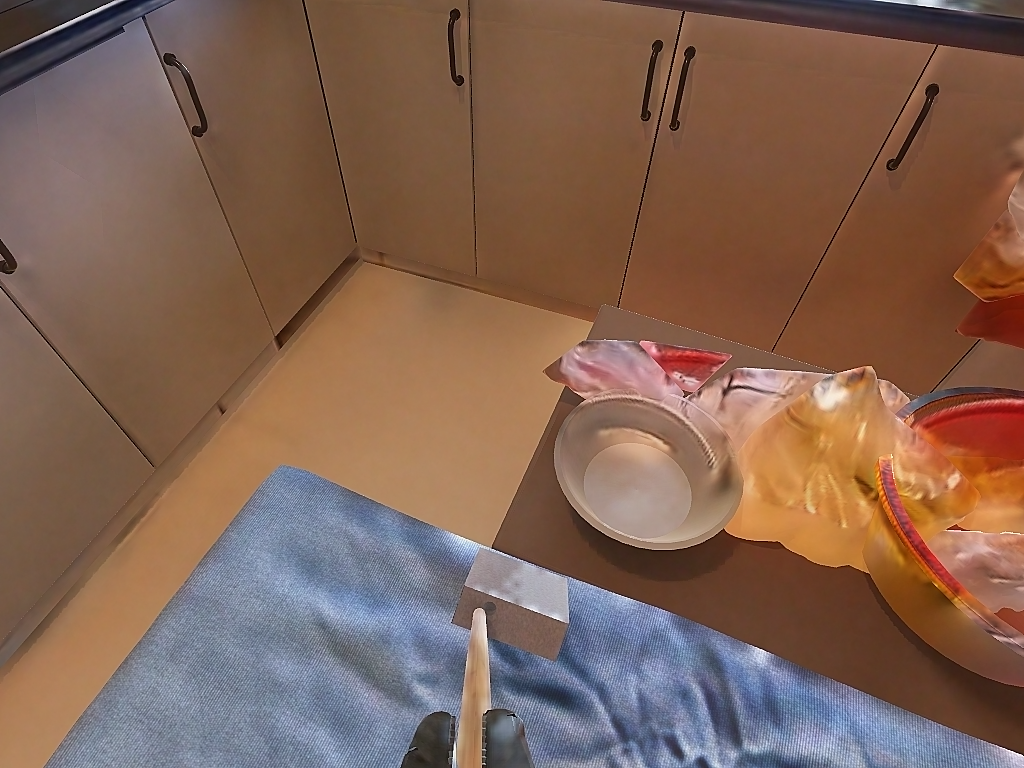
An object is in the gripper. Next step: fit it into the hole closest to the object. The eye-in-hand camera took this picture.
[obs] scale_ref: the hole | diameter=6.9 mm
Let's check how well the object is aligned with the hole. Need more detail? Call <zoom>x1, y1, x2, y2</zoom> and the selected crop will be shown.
<zoom>420, 570, 520, 670</zoom>
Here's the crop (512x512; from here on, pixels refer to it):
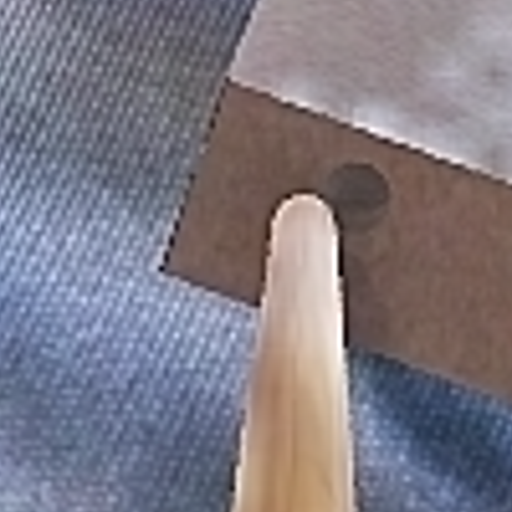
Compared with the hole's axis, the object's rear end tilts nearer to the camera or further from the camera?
nearer
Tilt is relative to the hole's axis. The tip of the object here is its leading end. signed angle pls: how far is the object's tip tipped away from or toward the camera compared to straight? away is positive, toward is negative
+16°
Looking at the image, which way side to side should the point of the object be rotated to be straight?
Right
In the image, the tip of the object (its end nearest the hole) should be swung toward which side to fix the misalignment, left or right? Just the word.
right
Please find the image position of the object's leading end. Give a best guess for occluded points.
[303, 225]
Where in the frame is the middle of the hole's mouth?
[355, 197]
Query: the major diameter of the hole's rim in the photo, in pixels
73 px
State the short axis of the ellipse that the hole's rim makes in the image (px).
70 px
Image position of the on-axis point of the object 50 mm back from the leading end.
[300, 326]
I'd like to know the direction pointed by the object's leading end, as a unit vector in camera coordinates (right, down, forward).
[-0.05, 0.22, 0.98]
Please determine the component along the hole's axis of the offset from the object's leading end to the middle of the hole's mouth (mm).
7.0 mm
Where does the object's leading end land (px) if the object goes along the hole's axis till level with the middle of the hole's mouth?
[313, 194]
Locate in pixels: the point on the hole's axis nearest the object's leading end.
[347, 228]
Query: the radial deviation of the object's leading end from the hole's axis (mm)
4.1 mm
